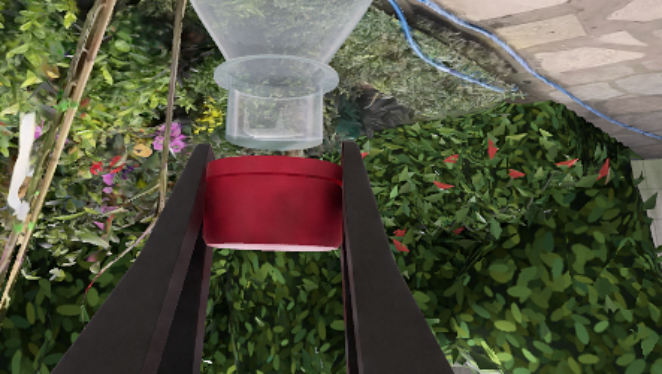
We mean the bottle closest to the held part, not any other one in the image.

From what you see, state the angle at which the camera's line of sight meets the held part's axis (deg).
81°
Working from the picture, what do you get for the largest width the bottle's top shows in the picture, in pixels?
98 px
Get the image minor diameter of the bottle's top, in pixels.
22 px
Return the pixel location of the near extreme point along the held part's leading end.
(275, 155)
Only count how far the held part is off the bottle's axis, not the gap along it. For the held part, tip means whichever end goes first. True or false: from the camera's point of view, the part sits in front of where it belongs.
True
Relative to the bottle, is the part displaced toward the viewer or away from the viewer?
Toward the viewer
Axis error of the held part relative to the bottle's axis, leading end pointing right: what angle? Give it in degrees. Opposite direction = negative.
0
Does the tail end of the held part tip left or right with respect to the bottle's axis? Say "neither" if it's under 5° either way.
neither
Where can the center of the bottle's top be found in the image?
(273, 140)
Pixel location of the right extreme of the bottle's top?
(323, 141)
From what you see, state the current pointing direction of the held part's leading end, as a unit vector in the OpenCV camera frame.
[0.03, -0.94, 0.33]
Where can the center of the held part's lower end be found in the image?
(274, 168)
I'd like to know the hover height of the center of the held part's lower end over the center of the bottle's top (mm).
9 mm
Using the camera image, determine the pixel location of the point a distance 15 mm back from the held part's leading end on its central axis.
(272, 234)
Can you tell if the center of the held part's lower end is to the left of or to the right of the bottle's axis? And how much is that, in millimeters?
0 mm
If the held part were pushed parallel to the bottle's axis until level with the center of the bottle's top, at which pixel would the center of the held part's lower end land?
(276, 131)
